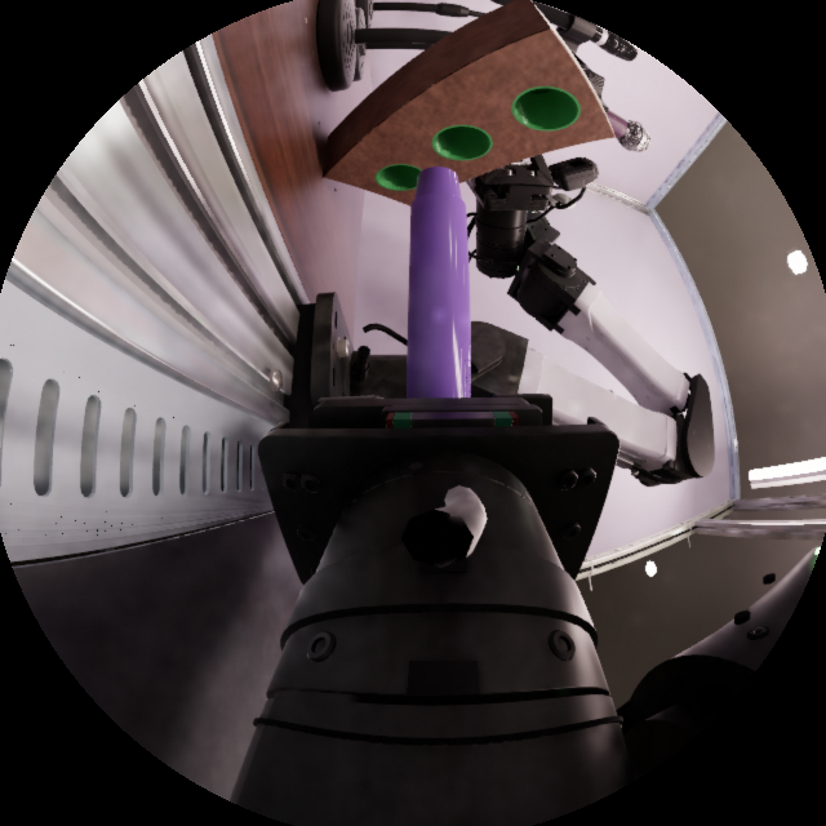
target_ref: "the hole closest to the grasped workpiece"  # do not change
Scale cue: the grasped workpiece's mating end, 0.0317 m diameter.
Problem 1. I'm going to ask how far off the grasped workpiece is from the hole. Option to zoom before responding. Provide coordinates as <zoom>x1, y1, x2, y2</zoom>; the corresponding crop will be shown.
<zoom>300, 20, 600, 320</zoom>
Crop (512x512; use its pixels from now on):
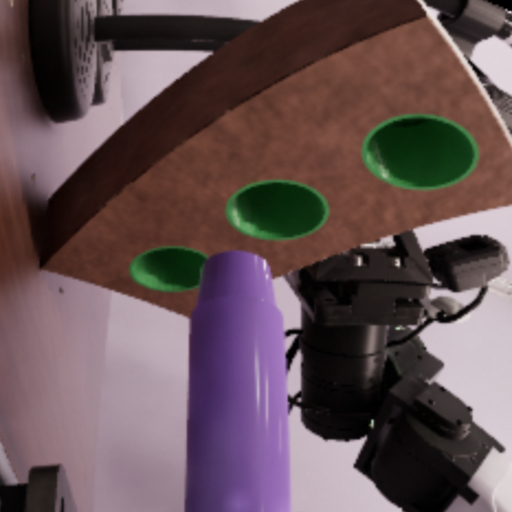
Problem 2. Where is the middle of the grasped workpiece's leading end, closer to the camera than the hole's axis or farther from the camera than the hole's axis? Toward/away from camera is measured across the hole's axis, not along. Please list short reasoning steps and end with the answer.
Leading end at (235, 268), hole at (277, 212)
Gap along the axis ≈ 37.6 mm
Pushed straight in, it lands at (231, 197)
Its miss has a component of 15.6 px closer to the camera
Scale that way ≈ 1.54 px/mm
Offset = 15.6 / 1.54 = 10.1 mm
Answer: closer
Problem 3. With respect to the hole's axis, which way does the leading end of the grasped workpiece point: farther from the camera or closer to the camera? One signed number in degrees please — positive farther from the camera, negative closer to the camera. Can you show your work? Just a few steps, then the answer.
If it were straight, the grasped workpiece would be seen about 55° from end-on
It's seen about 53° from end-on
Its tail end leans 55 - 53 = 2° closer to the camera, so its leading end points farther from the camera
Answer: 2
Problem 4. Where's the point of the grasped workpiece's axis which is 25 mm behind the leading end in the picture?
(236, 324)
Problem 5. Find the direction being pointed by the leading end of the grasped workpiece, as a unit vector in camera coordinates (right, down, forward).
[0.01, -0.99, -0.16]
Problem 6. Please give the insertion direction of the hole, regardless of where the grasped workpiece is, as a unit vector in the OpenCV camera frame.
[-0.01, -0.98, -0.18]
